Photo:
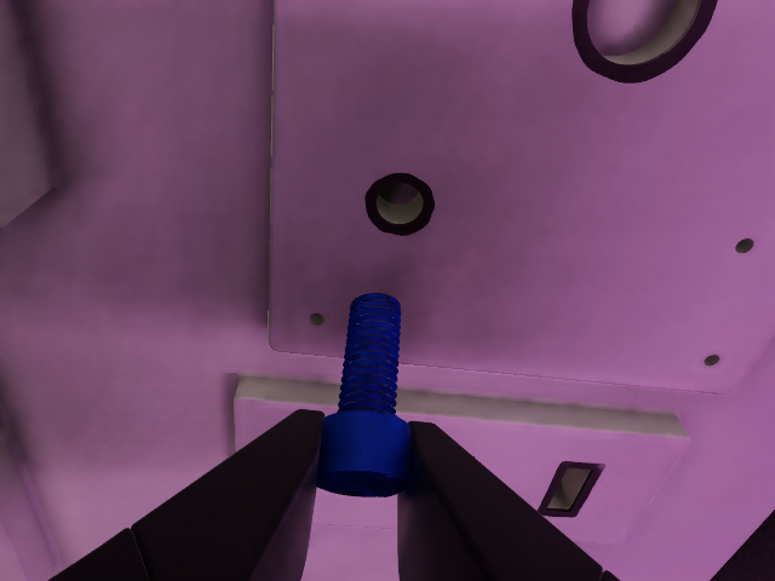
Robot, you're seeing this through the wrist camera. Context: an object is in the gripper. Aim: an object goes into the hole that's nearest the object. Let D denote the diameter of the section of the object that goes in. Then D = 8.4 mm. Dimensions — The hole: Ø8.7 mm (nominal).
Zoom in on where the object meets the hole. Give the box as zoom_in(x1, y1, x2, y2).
zoom_in(220, 120, 600, 500)
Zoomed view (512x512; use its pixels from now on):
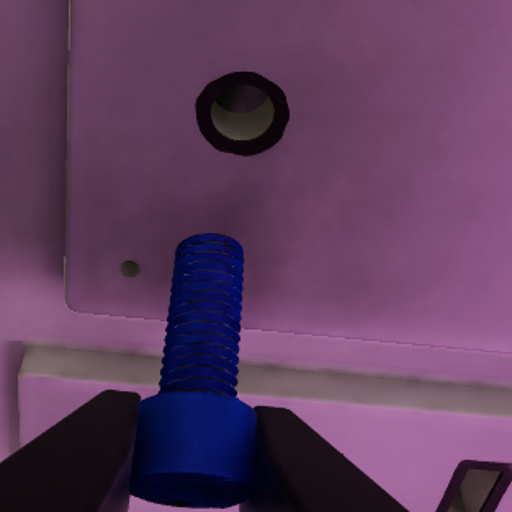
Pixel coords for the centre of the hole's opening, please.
[242, 114]
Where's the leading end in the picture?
[209, 252]
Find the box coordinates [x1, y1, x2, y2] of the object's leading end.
[175, 232, 244, 270]
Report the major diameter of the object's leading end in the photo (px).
69
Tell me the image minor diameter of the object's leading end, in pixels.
37
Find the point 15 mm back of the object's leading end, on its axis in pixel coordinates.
[202, 368]
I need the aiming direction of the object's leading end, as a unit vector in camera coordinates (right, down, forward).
[0.04, -0.82, 0.57]
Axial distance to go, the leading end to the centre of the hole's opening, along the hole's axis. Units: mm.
21.1 mm
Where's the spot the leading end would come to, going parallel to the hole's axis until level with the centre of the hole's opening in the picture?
[210, 166]
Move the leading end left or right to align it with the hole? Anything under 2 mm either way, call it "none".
right
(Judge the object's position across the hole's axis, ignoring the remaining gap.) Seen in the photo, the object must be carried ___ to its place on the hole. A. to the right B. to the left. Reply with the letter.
A
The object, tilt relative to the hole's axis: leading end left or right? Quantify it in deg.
3° right
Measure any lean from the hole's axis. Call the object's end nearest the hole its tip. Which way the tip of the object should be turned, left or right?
It should be turned to the left.
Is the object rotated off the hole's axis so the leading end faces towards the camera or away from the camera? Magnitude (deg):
21° towards
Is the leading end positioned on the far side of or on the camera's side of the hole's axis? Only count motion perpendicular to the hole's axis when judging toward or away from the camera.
far side
